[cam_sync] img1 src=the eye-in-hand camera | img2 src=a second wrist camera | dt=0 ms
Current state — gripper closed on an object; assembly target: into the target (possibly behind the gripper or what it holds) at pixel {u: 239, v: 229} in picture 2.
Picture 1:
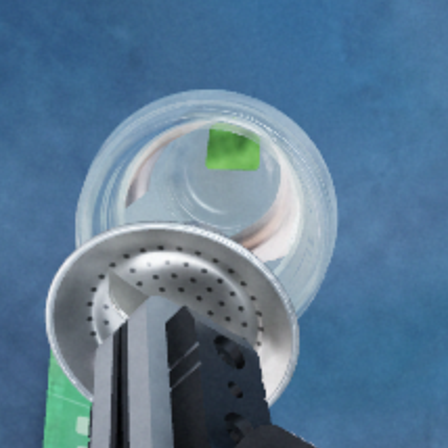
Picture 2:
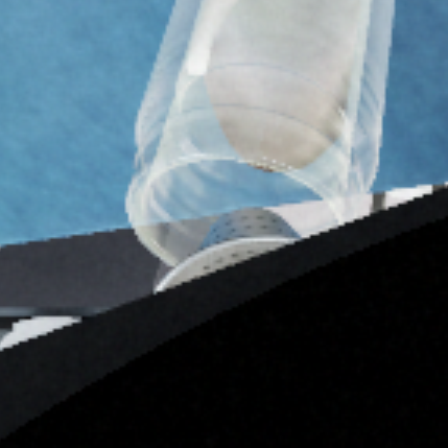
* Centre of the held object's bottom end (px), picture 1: [193, 264]
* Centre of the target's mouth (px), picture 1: [202, 235]
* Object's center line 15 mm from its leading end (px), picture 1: [181, 302]
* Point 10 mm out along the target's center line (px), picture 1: [200, 242]
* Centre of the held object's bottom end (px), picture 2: [249, 241]
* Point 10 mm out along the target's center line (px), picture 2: [232, 263]
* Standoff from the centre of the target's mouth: 6.1 mm
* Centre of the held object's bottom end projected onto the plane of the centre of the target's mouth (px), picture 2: [253, 220]
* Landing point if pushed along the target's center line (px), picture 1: [195, 259]
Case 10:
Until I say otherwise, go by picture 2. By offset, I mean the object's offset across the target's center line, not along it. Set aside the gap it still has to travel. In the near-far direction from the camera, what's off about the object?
It's too near the camera.
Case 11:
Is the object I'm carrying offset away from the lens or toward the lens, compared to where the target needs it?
It's offset toward the lens.
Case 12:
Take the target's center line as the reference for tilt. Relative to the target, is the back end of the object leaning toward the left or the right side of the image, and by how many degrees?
Toward the right side, 11 degrees
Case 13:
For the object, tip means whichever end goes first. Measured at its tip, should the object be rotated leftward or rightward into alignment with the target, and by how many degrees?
Rightward, 11°
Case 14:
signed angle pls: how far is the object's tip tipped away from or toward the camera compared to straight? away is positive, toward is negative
+17°
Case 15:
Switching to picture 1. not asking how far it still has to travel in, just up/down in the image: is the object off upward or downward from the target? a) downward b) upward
a
